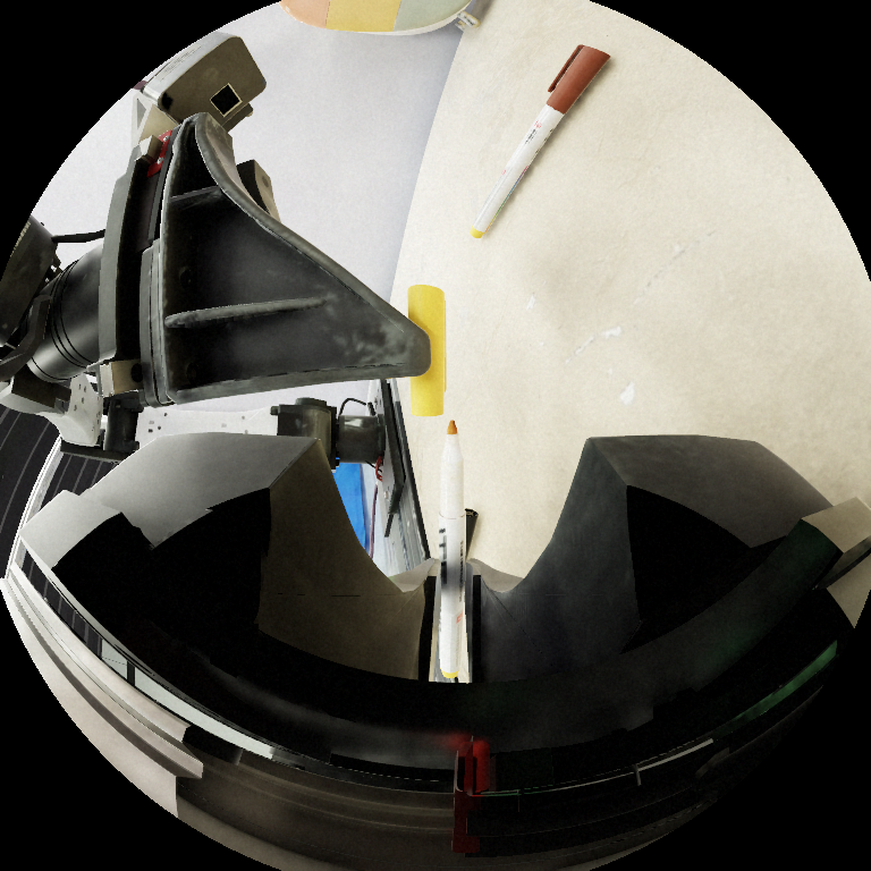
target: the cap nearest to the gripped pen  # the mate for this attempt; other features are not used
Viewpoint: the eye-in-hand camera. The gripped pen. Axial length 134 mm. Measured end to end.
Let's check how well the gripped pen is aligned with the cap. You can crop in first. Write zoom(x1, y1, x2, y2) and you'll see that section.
zoom(360, 350, 510, 500)
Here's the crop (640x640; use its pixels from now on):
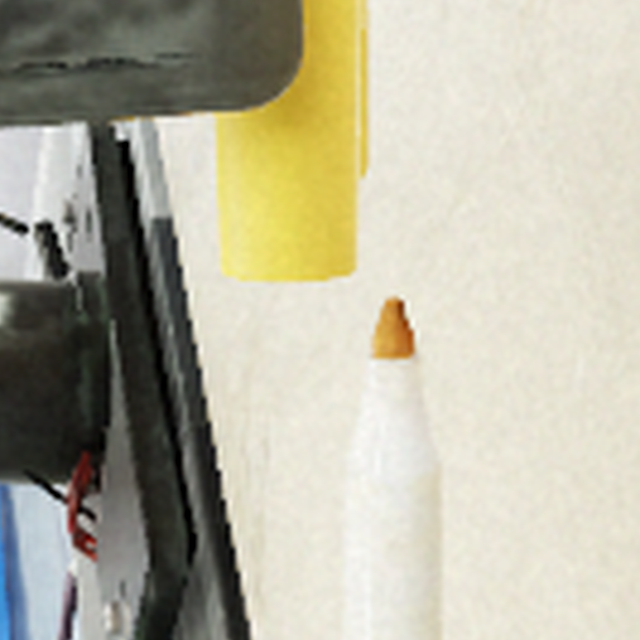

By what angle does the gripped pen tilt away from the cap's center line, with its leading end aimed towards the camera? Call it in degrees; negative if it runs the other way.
-1.0

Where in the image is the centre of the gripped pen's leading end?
(393, 296)

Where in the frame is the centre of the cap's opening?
(289, 270)

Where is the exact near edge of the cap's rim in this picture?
(287, 281)

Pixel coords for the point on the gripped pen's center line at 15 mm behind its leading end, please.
(394, 483)

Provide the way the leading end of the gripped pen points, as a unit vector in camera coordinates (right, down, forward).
[-0.02, -0.97, -0.24]

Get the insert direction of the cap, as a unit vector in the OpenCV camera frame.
[-0.01, -0.97, -0.25]

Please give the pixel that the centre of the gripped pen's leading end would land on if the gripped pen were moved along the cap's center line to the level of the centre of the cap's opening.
(393, 273)

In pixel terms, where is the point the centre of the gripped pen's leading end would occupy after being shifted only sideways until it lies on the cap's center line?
(289, 292)

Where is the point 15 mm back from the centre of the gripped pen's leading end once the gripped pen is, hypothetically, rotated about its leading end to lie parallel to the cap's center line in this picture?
(393, 482)
